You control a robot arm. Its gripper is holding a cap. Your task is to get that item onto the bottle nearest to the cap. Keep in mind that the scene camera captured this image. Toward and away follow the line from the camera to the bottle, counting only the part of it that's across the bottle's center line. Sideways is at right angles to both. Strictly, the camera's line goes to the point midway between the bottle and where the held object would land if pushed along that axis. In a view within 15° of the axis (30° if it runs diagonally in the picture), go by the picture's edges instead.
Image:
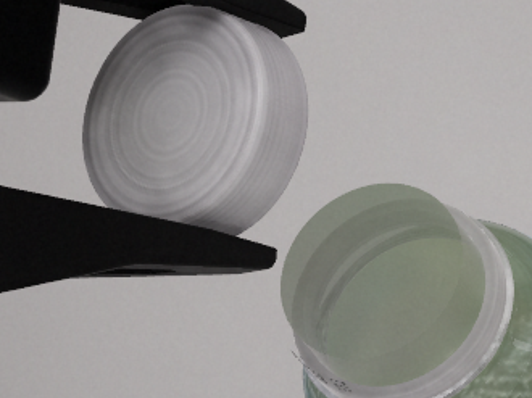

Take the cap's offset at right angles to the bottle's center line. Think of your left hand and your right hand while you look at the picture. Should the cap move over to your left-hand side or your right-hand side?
It should move over to the right-hand side.

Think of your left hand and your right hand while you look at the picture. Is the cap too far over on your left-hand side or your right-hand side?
It's too far over on the left-hand side.

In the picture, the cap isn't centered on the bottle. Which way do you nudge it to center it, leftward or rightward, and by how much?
Rightward, 4.9 mm

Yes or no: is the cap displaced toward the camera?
No

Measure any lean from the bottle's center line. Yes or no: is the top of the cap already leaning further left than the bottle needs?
yes

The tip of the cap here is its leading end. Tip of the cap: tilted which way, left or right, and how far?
18° to the right

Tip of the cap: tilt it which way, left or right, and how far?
18° to the left
